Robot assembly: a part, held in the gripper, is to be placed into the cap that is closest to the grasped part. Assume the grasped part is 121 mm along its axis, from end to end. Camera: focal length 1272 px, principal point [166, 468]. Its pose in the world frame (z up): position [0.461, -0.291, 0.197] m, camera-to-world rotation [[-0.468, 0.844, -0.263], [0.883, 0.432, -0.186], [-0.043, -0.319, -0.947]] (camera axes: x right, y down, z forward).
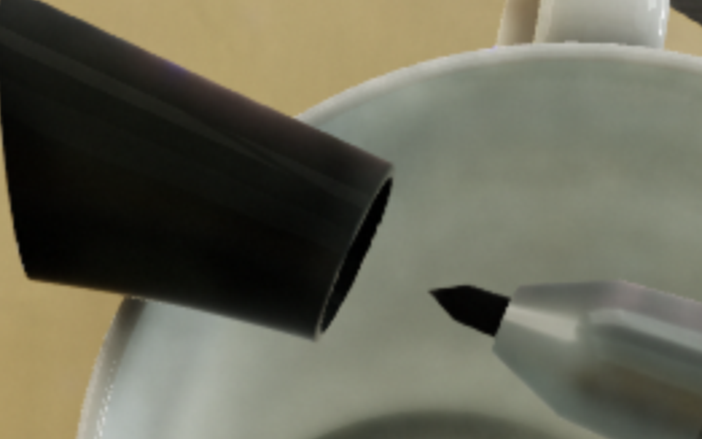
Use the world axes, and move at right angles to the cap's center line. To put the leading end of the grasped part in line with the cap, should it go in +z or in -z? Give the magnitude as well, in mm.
1.6 mm +z
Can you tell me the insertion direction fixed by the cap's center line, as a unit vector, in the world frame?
[0.00, -1.00, 0.01]
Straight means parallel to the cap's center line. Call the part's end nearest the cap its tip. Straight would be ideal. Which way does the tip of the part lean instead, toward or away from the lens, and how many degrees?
Away from the lens, 6°
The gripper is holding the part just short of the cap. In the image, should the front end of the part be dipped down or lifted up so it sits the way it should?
up
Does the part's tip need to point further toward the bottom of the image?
No
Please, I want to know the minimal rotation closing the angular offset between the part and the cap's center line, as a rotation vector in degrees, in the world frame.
[-7, 0, -1]
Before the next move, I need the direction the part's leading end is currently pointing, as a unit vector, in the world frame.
[0.01, -0.99, -0.11]
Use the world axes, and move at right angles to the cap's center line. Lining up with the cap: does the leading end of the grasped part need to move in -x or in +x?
+x
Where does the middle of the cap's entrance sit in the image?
[355, 255]
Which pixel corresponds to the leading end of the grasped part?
[427, 290]
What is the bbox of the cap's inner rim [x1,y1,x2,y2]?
[318, 177, 391, 331]
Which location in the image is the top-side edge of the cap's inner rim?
[391, 177]
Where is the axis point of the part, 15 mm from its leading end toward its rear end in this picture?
[600, 353]
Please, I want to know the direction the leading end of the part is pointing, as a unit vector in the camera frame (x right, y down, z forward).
[-0.88, -0.38, 0.29]
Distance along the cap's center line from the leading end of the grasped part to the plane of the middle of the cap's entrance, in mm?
6.6 mm
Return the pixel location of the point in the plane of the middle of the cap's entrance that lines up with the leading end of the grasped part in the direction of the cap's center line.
[356, 258]
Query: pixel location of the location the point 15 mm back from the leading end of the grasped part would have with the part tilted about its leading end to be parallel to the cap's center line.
[594, 365]
